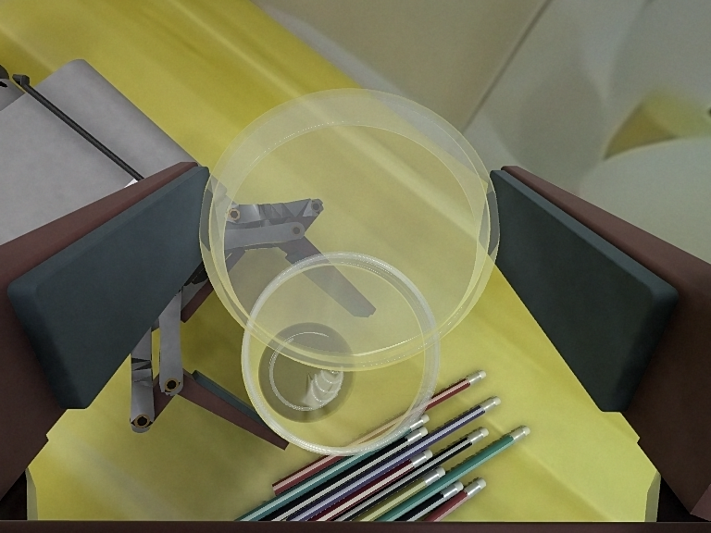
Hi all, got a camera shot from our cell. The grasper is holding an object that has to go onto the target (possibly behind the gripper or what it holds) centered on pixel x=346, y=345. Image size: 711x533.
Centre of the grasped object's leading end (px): (350, 233)
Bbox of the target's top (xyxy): [243, 251, 442, 455]
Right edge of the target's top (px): (442, 347)
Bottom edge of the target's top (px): (346, 457)
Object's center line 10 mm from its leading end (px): (349, 219)
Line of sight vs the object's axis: 21°
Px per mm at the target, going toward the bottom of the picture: 3.1
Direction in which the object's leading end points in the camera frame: [0.00, 0.28, 0.96]

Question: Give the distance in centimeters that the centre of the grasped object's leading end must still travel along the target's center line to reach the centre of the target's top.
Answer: Can't tell exactly from nearly end-on: roughly 2.50 to 3.90 cm. A side view would help.
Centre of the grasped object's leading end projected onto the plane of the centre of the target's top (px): (334, 268)

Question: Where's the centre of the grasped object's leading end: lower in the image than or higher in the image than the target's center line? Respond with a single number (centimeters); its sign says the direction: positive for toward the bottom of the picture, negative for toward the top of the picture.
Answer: -2.61

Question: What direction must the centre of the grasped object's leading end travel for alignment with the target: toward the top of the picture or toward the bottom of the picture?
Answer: Down
